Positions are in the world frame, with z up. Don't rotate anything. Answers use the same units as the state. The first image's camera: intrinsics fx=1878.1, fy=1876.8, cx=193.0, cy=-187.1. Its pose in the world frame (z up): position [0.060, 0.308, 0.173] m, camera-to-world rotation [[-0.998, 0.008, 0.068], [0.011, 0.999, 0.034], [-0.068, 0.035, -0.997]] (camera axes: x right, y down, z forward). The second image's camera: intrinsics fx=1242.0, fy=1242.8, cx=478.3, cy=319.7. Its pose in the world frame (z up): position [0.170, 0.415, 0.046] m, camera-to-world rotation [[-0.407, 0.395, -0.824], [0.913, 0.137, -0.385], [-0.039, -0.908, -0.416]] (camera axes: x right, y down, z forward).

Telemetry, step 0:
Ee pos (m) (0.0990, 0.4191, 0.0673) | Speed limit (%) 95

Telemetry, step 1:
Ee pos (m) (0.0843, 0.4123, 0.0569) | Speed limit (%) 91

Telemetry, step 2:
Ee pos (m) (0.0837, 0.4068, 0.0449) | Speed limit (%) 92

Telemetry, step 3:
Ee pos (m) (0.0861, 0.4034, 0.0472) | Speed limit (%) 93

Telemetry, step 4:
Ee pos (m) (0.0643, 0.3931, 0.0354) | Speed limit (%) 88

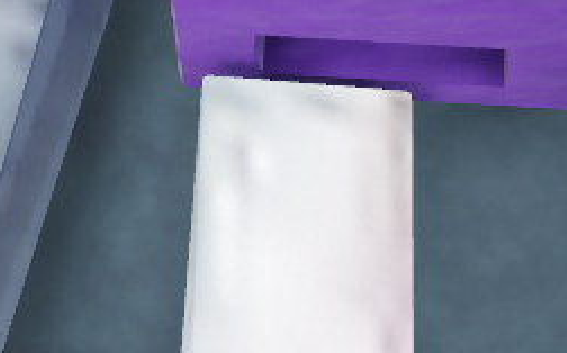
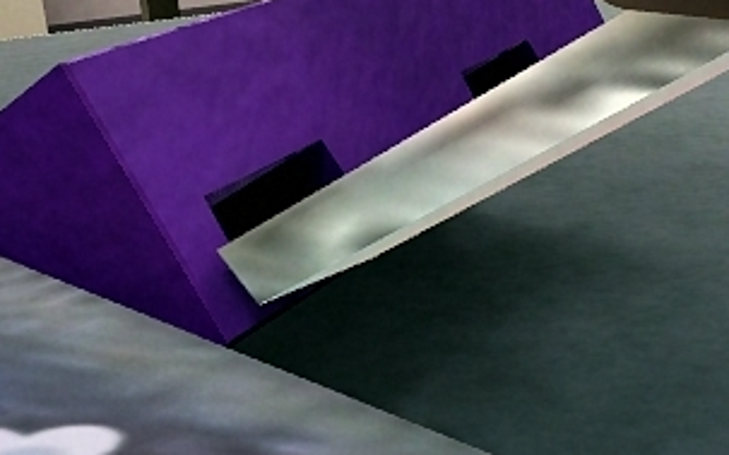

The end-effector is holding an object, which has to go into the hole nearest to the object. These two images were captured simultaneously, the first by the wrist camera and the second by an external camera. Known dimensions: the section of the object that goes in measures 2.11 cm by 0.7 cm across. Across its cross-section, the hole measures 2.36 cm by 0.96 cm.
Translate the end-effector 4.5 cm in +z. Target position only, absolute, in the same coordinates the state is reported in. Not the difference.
(0.0643, 0.3931, 0.0804)

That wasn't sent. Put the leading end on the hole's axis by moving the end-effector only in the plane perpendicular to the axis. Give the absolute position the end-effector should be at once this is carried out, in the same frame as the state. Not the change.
(0.0574, 0.3906, 0.0403)
